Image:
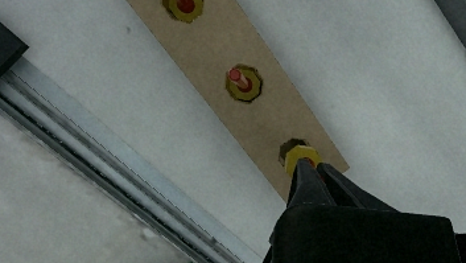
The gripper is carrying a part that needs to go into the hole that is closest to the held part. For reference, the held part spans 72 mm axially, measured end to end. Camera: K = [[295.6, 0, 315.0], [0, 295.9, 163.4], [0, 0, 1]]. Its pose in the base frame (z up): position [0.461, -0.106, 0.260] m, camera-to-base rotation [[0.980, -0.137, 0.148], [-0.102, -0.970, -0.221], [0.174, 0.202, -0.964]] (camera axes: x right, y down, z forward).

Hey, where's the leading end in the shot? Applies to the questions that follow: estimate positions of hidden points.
(298, 157)
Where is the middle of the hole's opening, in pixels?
(296, 155)
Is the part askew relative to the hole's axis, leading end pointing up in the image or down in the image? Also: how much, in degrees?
Unclear from this view: probably between 24.0 deg up and 45.0 deg down. I'd look again from closer, or from another side.
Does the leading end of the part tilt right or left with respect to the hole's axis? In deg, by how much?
Hard to tell from this view: somewhere between 60.0 deg left and 8.0 deg right. A closer look or another angle would help.
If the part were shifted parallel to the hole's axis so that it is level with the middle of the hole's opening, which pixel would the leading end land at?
(295, 153)
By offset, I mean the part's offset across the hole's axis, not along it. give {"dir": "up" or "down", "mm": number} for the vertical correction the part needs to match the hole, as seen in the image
{"dir": "down", "mm": 1.8}
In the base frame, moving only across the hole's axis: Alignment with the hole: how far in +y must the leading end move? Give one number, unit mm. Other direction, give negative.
-1.8
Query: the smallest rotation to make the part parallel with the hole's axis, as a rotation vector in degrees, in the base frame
[0, -1, 0]
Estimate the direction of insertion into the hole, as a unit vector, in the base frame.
[0.00, 0.00, -1.00]
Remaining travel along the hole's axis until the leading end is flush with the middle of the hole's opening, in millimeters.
Hard to tell when looking along the axis: about 8 to 31 mm. A look from the side would help.
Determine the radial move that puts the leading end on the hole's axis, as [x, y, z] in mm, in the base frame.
[0.6, -1.8, 0.0]
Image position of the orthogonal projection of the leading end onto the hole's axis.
(299, 160)
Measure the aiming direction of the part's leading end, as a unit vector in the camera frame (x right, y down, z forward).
[-0.20, -0.20, 0.96]
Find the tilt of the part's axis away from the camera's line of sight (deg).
12.9 deg
